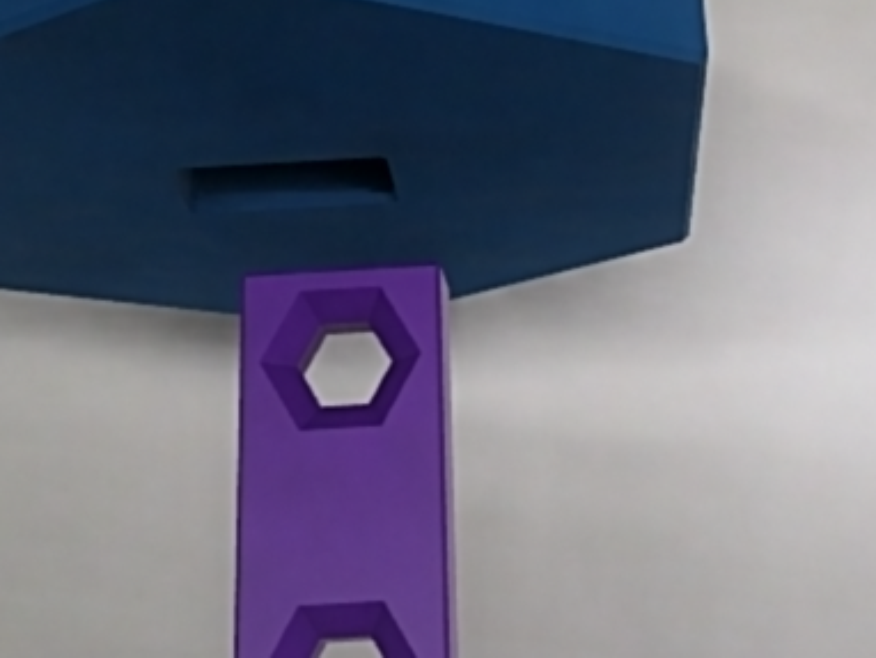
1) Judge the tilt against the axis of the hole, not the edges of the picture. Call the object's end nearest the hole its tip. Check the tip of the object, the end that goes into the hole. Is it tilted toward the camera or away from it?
Toward the camera
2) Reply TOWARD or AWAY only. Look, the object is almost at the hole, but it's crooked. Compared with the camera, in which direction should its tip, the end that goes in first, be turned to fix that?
AWAY
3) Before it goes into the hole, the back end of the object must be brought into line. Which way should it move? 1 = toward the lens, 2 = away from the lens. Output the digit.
1
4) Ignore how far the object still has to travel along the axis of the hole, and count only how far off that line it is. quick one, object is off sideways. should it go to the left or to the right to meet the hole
to the left
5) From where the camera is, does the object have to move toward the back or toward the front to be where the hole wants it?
back
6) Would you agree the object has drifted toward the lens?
Yes
